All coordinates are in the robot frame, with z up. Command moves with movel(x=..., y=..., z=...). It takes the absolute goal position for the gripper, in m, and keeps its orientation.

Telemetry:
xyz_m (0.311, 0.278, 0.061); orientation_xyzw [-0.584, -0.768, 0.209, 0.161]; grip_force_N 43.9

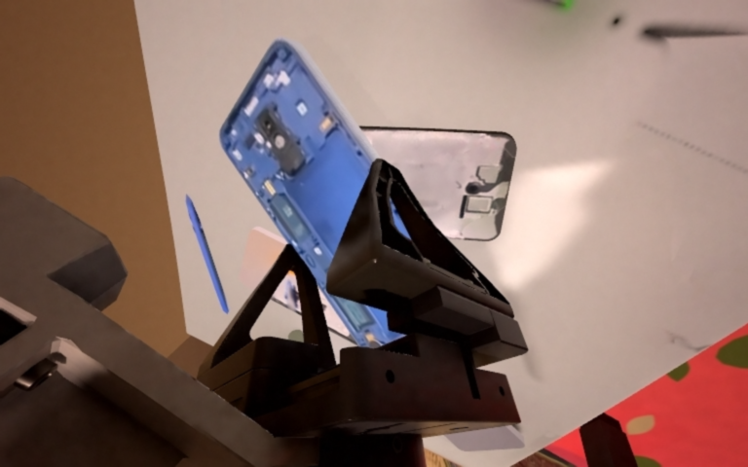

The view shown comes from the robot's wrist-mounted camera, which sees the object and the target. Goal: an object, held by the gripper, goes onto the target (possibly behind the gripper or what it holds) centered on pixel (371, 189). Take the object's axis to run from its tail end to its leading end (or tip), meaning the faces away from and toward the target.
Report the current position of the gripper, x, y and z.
(0.311, 0.278, 0.061)
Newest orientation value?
[-0.584, -0.768, 0.209, 0.161]
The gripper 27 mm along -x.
movel(x=0.284, y=0.278, z=0.061)
